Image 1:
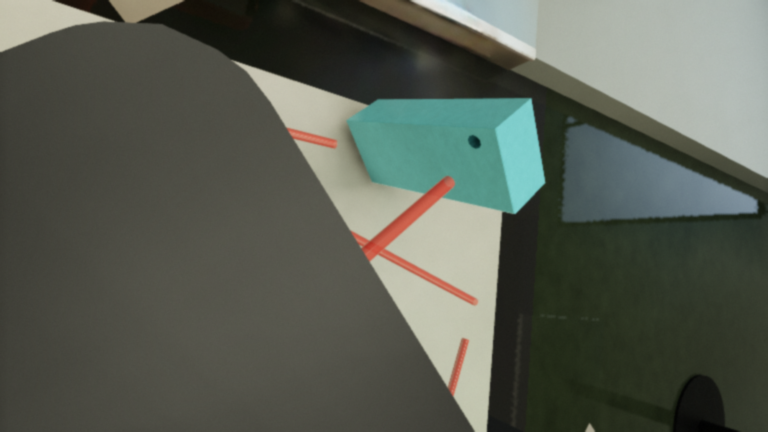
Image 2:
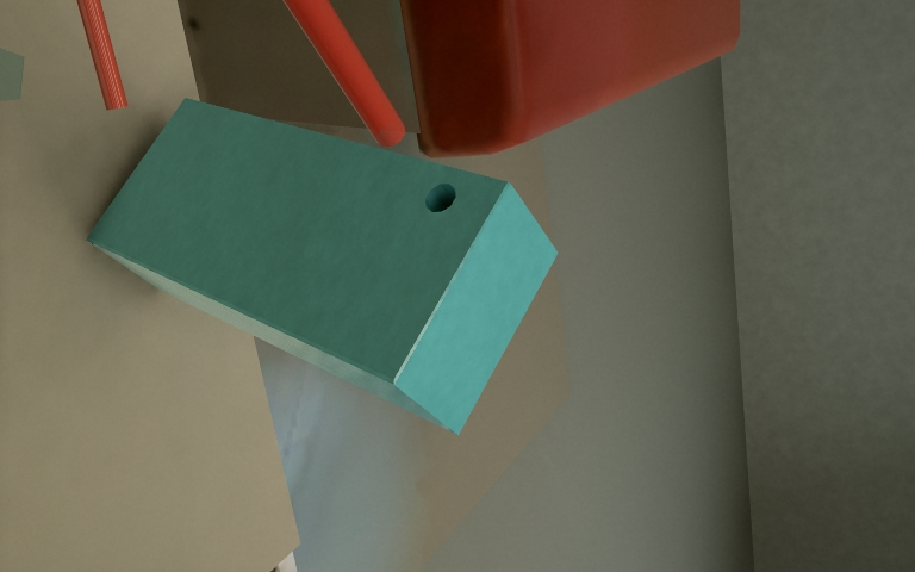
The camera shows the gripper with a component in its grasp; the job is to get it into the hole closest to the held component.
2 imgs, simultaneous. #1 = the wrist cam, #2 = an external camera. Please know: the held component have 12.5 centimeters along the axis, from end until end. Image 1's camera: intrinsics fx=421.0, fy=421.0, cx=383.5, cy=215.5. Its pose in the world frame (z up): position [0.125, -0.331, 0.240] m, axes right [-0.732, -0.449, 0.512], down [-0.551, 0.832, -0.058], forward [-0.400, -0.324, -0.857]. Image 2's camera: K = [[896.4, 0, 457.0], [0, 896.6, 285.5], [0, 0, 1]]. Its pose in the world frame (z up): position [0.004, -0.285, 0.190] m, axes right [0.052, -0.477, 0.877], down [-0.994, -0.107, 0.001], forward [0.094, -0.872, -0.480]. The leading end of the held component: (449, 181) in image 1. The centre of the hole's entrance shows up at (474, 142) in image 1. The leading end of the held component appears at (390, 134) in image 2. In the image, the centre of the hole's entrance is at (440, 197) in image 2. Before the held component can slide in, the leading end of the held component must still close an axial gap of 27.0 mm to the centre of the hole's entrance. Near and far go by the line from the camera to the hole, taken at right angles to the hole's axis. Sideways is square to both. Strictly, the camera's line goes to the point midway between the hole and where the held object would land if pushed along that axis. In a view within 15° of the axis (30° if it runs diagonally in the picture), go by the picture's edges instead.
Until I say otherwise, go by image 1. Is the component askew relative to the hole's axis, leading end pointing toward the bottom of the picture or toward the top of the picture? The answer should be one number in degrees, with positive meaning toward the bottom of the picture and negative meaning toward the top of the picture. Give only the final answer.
0

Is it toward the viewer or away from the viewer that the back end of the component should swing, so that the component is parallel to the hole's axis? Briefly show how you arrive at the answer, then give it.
If it were straight, the component would be seen about 54° from end-on
It's seen about 48° from end-on
Its back end leans 54 - 48 = 6° toward the viewer, so its leading end points away from the viewer
Final answer: Away

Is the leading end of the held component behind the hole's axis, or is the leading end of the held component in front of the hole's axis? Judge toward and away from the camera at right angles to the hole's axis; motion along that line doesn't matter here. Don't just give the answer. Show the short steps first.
Image 1: leading end at (449, 181), hole at (474, 142)
Image 2: leading end at (390, 134), hole at (440, 197)
Let g be the gap along the axis, d the offset away from image 1's camera, and s the offset downward in image 1
s ≈ 5.9 mm
In image 1 it looks 17.6 mm out along the axis: 0.74 g + 0.67 d - 0.01 s = 17.6
In image 2 it looks 0.3 mm across the axis (right is positive): -0.89 d - 0.46 s = 0.3
Solving: g = 26.9 mm, d = -3.4 mm
Final answer: In front

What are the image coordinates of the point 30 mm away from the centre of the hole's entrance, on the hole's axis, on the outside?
(431, 177)

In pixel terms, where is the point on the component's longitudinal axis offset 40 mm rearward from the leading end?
(385, 237)

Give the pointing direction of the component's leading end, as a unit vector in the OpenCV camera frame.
[0.65, -0.54, 0.53]

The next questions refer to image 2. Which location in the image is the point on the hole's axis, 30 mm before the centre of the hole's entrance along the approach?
(364, 104)

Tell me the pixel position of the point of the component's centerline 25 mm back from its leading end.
(324, 29)

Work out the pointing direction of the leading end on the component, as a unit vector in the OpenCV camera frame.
[0.34, 0.49, 0.80]

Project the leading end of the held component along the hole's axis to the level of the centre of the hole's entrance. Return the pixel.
(457, 216)

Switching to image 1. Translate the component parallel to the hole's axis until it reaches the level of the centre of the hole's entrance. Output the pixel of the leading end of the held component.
(487, 148)
